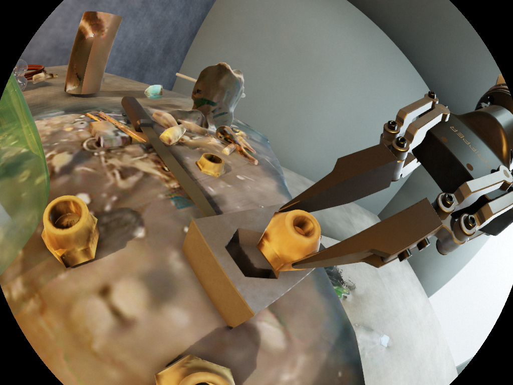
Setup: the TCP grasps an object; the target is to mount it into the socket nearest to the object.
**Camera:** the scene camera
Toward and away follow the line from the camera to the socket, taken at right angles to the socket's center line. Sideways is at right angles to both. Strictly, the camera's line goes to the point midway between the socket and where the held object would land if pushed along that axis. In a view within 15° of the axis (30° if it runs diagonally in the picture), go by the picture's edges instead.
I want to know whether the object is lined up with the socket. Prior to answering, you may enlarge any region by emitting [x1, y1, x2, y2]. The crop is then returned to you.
[170, 180, 350, 360]
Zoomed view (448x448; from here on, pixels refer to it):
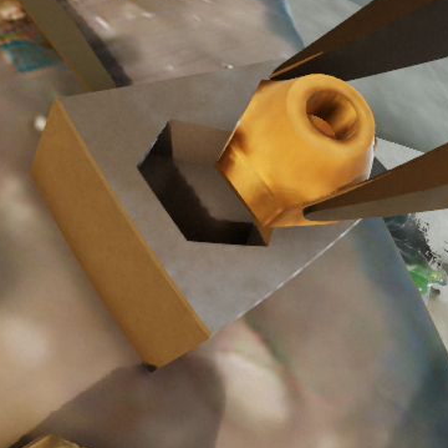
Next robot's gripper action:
Swing the object's top 17.8° away from the camera, pivoting on its leading end. Shift the object 8.0 mm left and 10.9 mm toward the camera. Then slide it straight in.
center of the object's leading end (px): [287, 166]
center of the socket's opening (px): [216, 180]
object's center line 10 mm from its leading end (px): [310, 140]
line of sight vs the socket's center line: 46.4°
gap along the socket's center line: 4.2 mm
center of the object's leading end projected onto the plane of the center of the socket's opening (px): [275, 179]
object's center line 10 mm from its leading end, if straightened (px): [318, 131]
